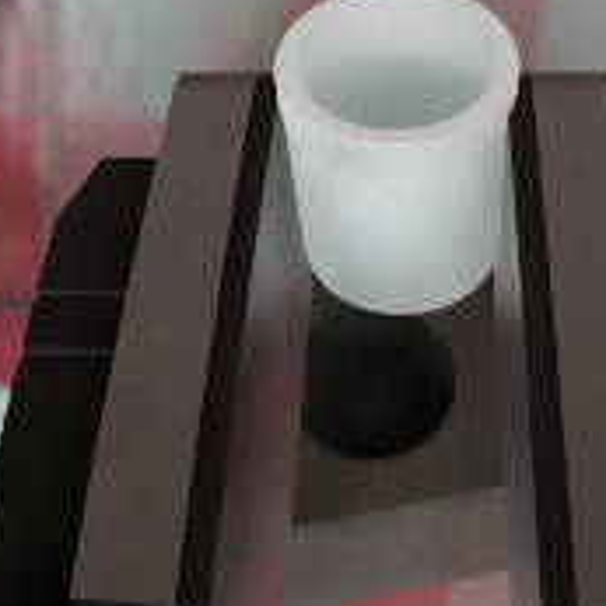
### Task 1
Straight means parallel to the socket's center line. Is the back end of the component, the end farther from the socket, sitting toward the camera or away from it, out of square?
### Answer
Away from it
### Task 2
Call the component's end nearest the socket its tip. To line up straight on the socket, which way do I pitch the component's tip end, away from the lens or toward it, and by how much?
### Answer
Away from the lens, 7°
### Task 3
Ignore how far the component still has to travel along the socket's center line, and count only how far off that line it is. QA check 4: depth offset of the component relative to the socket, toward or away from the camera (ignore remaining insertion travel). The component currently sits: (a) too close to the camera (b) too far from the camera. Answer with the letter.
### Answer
a
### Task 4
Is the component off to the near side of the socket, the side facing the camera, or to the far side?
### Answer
near
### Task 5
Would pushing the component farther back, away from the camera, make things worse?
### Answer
No
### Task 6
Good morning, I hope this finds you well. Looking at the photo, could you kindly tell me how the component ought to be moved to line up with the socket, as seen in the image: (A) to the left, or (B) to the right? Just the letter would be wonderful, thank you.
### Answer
A
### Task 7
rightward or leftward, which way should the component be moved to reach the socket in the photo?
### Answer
leftward
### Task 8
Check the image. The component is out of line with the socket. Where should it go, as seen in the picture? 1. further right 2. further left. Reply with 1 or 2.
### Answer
2
